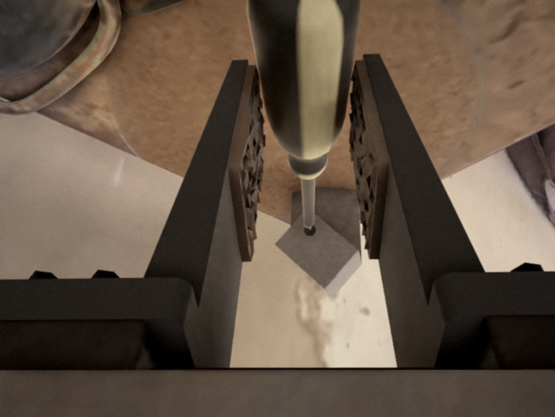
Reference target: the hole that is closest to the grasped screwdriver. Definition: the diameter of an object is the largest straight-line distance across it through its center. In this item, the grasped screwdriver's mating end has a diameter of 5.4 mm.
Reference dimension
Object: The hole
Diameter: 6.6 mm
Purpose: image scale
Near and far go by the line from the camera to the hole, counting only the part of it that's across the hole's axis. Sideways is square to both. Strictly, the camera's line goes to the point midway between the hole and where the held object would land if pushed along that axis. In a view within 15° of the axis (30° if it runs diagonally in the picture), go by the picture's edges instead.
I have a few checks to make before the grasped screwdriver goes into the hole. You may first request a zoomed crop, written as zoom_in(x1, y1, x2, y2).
zoom_in(250, 170, 350, 270)
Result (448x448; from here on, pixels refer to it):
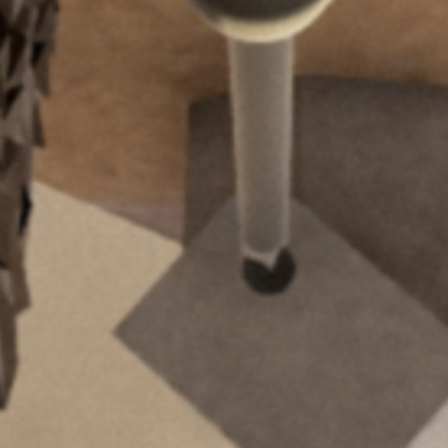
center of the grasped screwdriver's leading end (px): (264, 258)
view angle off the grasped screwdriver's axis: 14 degrees
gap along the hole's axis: 6.8 mm
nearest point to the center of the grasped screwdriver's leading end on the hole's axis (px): (261, 255)
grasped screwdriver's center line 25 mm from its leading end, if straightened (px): (232, 205)
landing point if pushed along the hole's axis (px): (272, 271)
